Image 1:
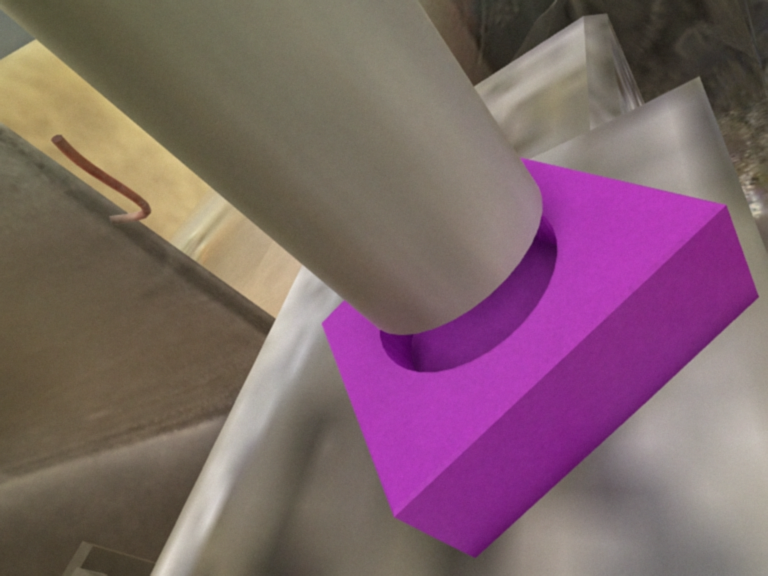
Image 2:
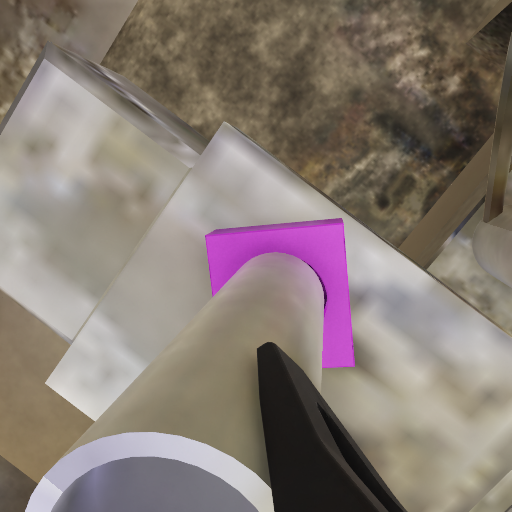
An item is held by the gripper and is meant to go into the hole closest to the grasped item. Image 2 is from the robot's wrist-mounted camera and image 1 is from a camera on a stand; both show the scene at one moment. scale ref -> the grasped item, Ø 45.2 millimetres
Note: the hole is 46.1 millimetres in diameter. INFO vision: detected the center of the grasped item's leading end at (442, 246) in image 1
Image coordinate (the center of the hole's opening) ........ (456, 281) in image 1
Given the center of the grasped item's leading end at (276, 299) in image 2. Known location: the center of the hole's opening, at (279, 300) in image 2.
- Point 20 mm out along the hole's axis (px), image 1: (402, 223)
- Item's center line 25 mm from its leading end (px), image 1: (366, 162)
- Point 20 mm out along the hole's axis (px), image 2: (276, 311)
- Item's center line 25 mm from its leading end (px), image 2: (270, 313)
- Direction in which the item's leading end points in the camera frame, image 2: [0.14, -0.16, 0.98]
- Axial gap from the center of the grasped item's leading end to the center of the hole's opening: 8.8 mm
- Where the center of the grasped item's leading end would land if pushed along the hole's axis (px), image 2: (277, 294)
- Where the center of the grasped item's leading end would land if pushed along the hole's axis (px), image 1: (464, 271)
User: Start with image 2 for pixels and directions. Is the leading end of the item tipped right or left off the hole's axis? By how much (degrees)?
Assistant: 1 deg right
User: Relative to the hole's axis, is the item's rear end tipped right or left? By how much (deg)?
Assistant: 1 deg left
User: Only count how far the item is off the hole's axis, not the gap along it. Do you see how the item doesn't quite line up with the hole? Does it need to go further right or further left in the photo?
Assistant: It needs to go further right.
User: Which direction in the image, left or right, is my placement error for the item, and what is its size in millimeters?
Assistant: Left, 1.9 mm
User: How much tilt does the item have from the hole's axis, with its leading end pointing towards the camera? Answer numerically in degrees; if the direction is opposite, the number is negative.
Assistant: 0
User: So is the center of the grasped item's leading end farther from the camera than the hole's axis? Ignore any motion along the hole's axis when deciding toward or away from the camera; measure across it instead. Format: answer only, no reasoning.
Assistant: No
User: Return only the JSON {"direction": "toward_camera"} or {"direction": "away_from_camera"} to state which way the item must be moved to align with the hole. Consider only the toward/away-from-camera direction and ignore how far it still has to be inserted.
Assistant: {"direction": "away_from_camera"}
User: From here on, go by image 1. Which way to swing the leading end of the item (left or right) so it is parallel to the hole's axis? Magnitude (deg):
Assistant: 0 deg
